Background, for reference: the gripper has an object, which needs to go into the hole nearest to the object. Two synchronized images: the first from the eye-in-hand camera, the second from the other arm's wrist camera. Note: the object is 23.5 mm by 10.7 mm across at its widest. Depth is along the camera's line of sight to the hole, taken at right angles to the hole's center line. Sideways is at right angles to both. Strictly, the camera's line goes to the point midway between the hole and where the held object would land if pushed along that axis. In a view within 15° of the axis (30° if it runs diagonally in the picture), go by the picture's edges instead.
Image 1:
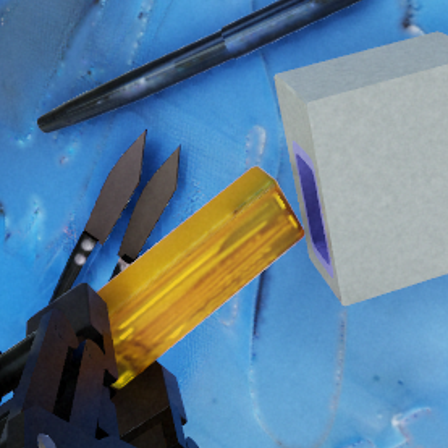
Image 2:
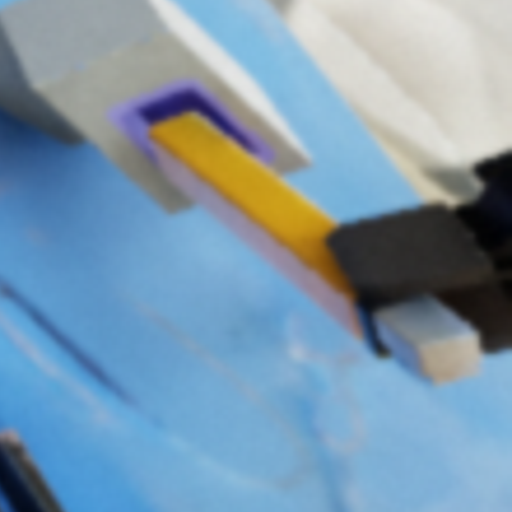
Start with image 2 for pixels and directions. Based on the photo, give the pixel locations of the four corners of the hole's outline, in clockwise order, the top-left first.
[116, 116], [191, 86], [263, 154], [187, 182]

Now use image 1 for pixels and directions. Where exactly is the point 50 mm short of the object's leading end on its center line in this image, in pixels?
[133, 320]

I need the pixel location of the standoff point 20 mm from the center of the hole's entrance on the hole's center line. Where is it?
[241, 230]

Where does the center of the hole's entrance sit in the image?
[312, 209]

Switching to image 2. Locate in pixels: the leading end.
[176, 141]

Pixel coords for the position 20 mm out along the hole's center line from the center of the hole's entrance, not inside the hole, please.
[213, 175]

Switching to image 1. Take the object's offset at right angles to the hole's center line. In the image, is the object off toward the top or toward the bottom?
Top

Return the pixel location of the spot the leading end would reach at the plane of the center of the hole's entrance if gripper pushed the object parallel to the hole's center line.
[307, 191]

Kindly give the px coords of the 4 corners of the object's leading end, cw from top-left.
[255, 161], [276, 177], [309, 235], [288, 218]

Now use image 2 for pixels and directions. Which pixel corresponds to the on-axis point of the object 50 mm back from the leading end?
[332, 269]

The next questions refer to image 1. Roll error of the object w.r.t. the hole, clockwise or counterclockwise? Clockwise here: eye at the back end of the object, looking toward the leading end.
Clockwise

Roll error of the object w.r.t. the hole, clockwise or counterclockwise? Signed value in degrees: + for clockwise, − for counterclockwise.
13.2

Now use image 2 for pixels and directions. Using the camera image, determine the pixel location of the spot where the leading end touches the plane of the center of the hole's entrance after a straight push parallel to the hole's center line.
[168, 128]

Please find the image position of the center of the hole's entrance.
[189, 135]

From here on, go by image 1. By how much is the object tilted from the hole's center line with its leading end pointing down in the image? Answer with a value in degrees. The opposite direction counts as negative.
-22.5

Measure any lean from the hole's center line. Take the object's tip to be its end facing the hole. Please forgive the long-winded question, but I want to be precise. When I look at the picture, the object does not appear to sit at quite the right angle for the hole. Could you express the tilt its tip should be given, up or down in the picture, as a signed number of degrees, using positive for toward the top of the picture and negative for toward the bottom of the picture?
-22.5°

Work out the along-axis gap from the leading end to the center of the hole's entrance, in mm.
7.0 mm

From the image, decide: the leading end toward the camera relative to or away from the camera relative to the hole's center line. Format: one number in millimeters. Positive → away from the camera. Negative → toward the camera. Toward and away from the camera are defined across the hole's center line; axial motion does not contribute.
-0.1

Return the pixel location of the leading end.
[283, 199]

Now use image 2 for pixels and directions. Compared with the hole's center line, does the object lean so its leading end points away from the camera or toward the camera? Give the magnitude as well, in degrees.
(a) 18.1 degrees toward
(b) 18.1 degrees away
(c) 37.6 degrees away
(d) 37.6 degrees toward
a
